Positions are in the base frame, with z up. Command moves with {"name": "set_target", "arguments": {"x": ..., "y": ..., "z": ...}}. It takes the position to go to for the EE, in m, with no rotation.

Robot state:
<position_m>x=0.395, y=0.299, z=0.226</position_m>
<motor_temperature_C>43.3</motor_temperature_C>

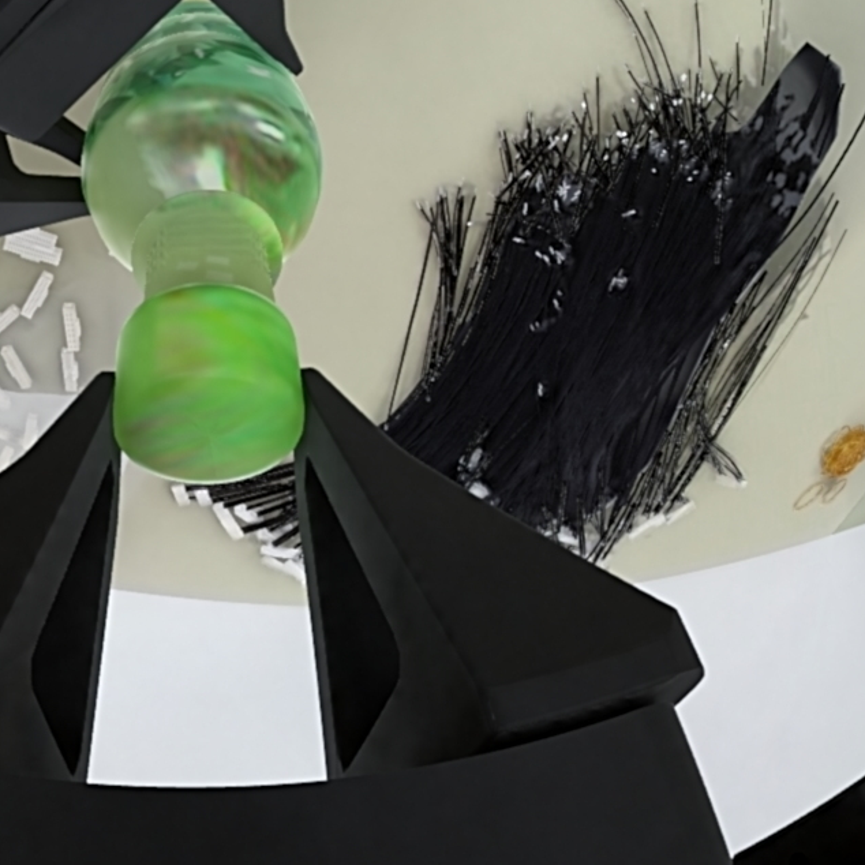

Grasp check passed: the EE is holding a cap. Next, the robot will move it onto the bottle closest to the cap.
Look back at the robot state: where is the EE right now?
x=0.395, y=0.299, z=0.226

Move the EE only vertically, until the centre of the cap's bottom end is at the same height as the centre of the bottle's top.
{"name": "set_target", "arguments": {"x": 0.395, "y": 0.299, "z": 0.215}}

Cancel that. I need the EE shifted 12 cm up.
{"name": "set_target", "arguments": {"x": 0.395, "y": 0.299, "z": 0.346}}
